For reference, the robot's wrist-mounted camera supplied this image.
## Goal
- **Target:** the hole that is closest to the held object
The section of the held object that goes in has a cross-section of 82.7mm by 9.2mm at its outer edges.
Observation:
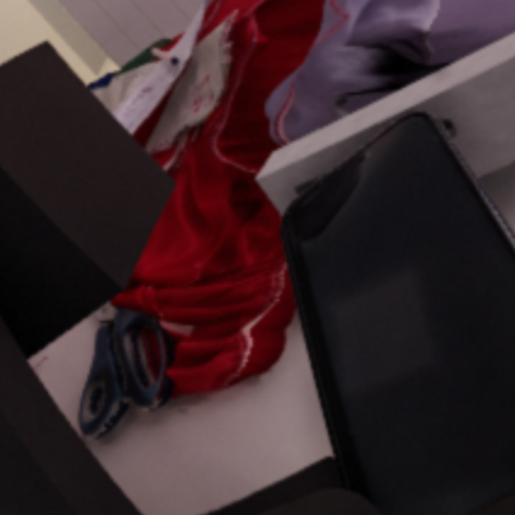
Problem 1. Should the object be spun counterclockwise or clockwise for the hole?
Clockwise
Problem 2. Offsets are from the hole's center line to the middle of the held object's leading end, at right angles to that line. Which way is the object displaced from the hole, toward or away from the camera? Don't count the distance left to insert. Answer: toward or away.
toward
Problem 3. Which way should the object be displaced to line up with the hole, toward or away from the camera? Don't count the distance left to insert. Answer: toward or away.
away
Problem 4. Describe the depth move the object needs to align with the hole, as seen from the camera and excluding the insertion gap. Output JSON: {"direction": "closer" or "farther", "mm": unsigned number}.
{"direction": "farther", "mm": 6}
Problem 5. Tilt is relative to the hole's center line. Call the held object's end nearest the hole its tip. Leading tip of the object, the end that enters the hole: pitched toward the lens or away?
Toward the lens
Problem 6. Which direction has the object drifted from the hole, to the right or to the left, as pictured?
It has drifted to the left.
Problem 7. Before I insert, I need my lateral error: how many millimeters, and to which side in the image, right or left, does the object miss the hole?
9 mm, left
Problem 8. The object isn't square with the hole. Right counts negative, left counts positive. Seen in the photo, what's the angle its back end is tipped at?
-26°
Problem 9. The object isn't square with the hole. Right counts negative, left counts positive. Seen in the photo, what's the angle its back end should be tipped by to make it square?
26°
